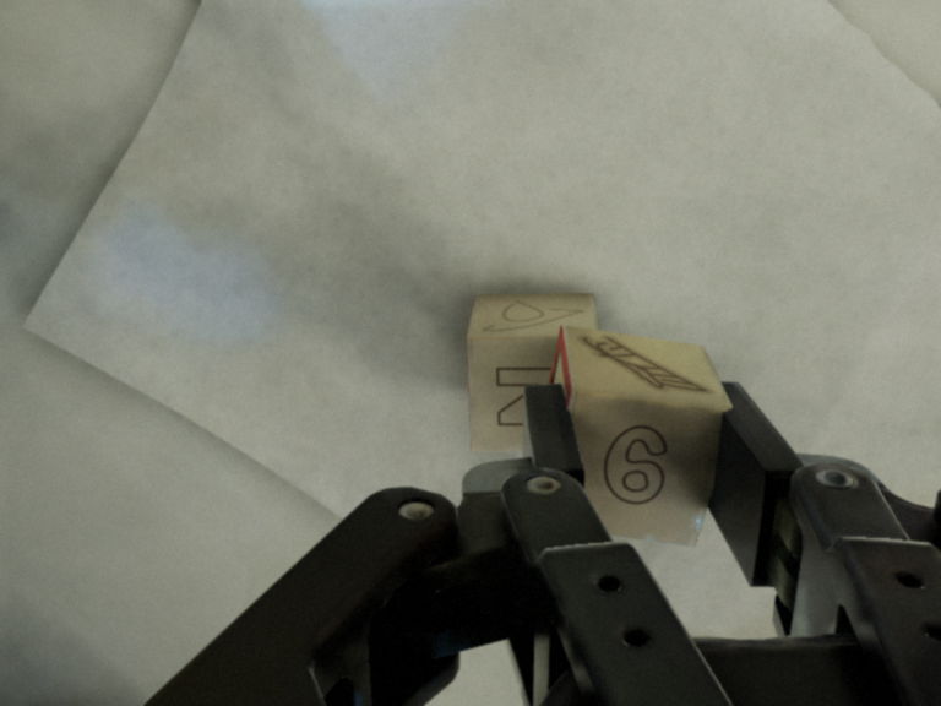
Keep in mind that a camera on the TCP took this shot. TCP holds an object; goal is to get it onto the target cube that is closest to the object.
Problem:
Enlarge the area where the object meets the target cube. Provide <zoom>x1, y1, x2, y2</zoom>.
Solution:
<zoom>400, 60, 920, 580</zoom>
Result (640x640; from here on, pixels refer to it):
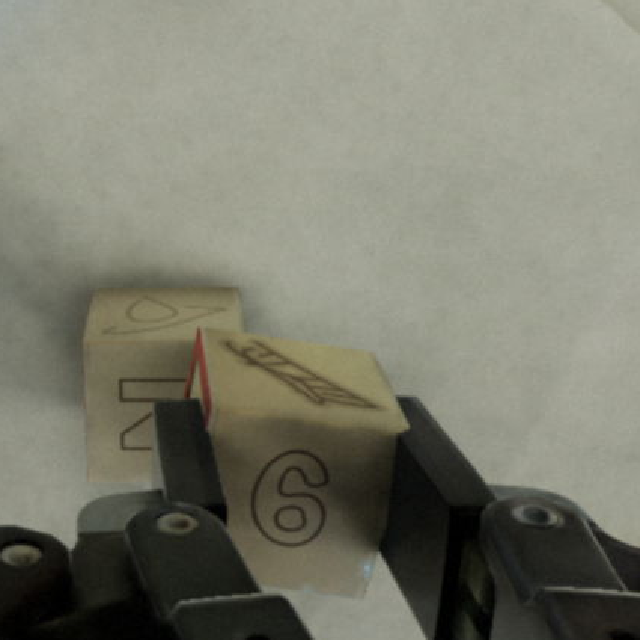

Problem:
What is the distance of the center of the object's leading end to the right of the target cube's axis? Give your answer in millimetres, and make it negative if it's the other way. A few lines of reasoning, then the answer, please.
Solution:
Leading end at (266, 414), target cube at (165, 415)
Gap along the axis ≈ 8.9 mm
Pushed straight on, it lands at (262, 392)
Its miss has a component of 99.0 px to the right
Scale that way ≈ 5.5 px/mm
Offset = 99.0 / 5.5 = 18.0 mm
Final answer: 18.0

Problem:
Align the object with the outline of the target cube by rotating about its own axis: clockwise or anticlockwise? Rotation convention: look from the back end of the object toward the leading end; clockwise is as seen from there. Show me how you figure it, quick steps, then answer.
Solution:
Across its leading end, its midline runs from (182, 401) to (349, 427)
Matched to the target cube, that would run from (180, 416) to (352, 413)
So it's rolled about 11° clockwise
Final answer: Anticlockwise

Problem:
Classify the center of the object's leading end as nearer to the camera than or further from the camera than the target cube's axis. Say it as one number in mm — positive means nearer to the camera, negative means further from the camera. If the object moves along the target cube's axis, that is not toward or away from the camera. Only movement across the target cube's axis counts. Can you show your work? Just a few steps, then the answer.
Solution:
Leading end at (266, 414), target cube at (165, 415)
Gap along the axis ≈ 8.9 mm
Pushed straight on, it lands at (262, 392)
Its miss has a component of 15.7 px nearer to the camera
Scale that way ≈ 4.95 px/mm
Offset = 15.7 / 4.95 = 3.2 mm
Final answer: 3.2

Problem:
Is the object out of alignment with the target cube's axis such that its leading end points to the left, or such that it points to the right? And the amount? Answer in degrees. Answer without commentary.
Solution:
2° left

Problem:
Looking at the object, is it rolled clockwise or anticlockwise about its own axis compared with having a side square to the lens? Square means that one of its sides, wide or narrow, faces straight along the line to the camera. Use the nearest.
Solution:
Clockwise

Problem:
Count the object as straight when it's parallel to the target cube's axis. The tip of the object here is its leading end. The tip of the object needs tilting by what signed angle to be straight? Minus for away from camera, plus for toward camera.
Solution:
-2°

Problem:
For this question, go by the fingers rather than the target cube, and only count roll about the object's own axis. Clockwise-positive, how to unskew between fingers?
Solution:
-9°

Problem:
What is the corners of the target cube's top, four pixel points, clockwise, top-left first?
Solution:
(81, 340), (248, 339), (244, 486), (87, 485)

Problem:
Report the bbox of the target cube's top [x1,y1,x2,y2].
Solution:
[81, 339, 248, 486]

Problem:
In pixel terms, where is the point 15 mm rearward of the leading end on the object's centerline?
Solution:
(277, 458)

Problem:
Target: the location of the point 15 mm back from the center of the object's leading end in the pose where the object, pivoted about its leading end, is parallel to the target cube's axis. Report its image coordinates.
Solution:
(273, 455)

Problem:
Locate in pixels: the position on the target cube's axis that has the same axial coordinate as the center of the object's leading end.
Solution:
(164, 437)
